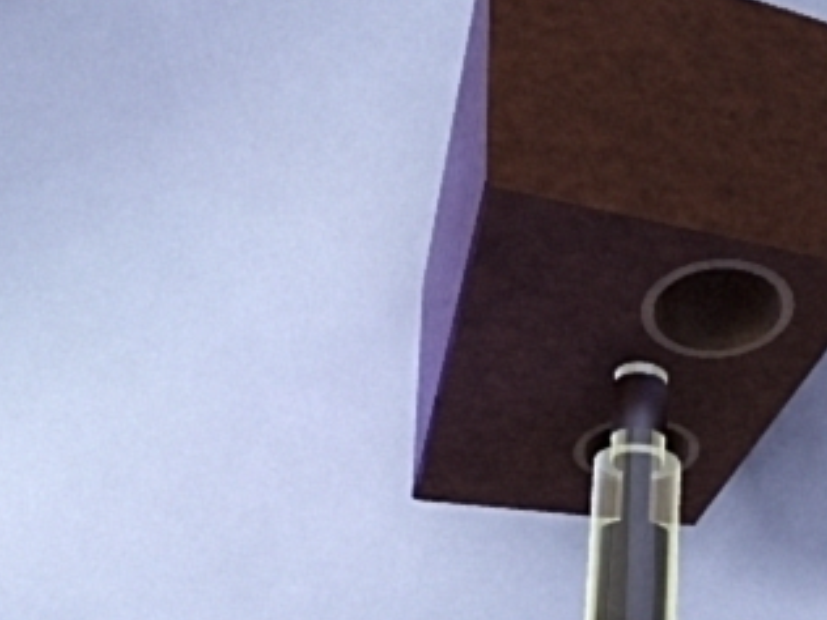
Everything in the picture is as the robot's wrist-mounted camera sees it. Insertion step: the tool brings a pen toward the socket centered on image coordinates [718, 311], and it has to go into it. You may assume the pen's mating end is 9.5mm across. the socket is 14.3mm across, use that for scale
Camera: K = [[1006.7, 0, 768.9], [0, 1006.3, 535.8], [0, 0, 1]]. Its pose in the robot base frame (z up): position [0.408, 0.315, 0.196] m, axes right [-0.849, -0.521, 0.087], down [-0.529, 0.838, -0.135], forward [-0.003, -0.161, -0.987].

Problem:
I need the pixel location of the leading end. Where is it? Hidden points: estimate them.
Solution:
[641, 375]

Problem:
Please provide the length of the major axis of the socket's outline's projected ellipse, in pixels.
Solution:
130

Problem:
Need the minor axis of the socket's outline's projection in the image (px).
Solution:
82

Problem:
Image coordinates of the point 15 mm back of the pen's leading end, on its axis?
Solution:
[636, 492]

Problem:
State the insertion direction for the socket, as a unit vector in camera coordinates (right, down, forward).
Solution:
[-0.11, -0.90, 0.43]

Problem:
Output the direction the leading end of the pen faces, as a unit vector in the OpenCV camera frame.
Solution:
[-0.01, -0.93, 0.36]

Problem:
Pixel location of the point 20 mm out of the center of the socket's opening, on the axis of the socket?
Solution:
[734, 469]

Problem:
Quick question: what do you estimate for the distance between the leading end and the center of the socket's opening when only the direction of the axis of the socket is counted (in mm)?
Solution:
1.4

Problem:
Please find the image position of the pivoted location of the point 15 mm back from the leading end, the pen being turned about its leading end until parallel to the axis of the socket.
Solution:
[648, 487]

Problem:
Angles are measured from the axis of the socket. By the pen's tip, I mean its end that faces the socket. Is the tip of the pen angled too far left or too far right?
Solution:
Too far right

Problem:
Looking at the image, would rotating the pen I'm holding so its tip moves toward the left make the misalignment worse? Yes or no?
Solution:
No

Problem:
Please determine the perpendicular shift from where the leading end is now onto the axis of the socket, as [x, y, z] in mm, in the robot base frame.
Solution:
[-5.6, -7.7, 8.8]

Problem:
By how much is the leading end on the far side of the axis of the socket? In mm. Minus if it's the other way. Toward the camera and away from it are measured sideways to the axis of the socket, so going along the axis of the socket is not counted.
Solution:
9.0

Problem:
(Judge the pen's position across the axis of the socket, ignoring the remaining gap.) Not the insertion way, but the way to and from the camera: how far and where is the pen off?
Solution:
9.0 mm too far from the camera

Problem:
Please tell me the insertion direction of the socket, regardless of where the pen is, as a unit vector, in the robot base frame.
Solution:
[0.56, -0.76, -0.31]

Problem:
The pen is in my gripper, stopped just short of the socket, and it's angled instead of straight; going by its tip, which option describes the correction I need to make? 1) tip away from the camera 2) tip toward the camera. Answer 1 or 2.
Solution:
1

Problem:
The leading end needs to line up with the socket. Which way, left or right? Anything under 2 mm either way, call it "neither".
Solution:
Right

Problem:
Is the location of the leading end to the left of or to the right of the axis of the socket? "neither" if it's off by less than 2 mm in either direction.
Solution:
Left
